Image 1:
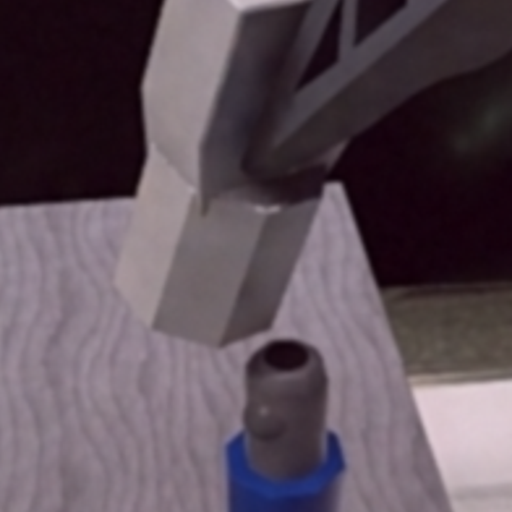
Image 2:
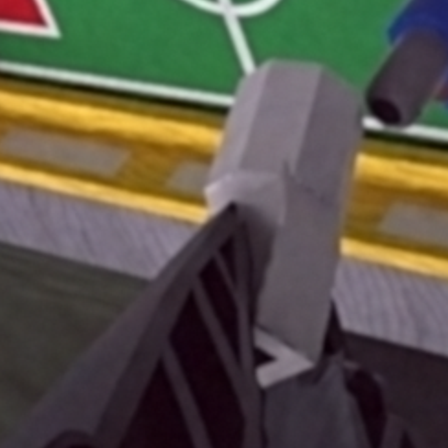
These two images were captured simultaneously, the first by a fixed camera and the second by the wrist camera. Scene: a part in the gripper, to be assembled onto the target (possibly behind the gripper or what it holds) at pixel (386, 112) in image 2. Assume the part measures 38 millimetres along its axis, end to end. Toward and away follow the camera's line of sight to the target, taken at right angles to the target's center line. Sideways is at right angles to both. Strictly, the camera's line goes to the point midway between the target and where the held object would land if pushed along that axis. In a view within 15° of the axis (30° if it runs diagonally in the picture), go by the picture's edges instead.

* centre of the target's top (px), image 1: [286, 356]
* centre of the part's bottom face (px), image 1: [197, 286]
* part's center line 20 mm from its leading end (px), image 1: [249, 129]
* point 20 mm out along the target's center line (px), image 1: [289, 184]
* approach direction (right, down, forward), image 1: [-0.01, 0.82, 0.57]
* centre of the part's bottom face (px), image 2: [303, 101]
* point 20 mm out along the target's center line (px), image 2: [315, 220]
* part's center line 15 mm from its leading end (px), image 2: [277, 196]
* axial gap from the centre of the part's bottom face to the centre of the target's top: 6 mm
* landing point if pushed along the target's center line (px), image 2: [323, 74]
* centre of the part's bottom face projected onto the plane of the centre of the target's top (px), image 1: [198, 330]
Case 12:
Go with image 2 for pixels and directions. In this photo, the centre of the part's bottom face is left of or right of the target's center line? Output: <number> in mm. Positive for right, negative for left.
-10
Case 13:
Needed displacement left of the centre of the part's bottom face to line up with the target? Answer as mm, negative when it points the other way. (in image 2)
-10
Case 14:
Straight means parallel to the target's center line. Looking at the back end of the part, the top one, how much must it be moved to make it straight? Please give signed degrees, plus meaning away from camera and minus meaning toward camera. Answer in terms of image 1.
+7.1°
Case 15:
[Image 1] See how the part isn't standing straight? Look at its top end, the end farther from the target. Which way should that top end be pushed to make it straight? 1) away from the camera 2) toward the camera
1
